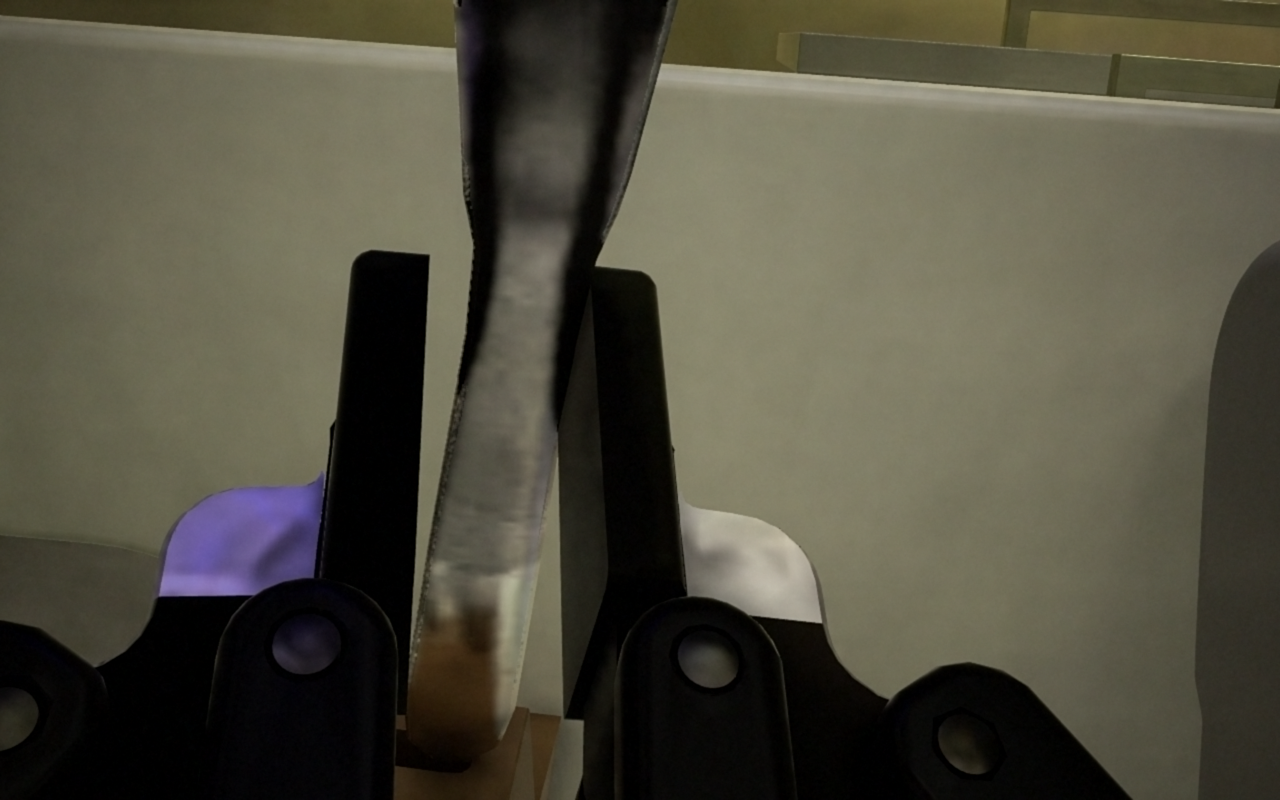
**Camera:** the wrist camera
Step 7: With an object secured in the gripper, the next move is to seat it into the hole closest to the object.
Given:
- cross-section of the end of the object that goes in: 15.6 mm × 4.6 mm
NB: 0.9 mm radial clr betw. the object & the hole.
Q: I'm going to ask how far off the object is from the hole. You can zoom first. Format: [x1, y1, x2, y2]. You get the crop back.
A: [290, 460, 620, 790]
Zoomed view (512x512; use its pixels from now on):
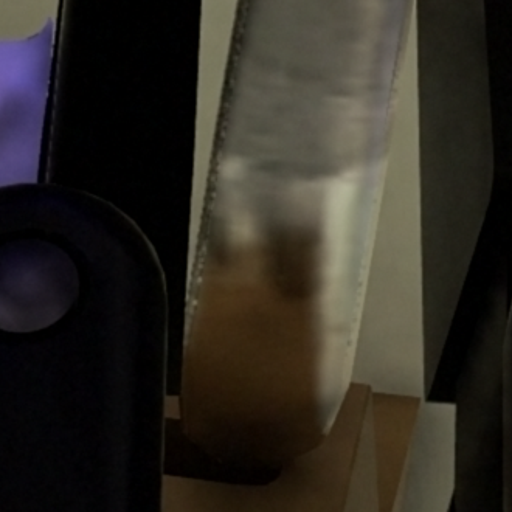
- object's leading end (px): (249, 453)
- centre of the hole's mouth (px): (198, 450)
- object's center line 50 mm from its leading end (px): (290, 198)
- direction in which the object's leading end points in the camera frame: [-0.17, 0.61, 0.77]
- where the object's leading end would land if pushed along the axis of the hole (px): (250, 459)

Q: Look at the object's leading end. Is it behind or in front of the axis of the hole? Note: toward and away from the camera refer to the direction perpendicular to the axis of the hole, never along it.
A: in front

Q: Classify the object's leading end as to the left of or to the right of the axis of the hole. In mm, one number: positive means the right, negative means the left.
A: 4.9

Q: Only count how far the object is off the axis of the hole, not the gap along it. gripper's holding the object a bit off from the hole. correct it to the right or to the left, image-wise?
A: to the left

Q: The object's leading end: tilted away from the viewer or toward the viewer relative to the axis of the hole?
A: away

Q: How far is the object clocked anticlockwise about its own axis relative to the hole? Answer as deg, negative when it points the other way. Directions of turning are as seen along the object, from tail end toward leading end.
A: 8

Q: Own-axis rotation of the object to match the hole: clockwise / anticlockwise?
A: clockwise
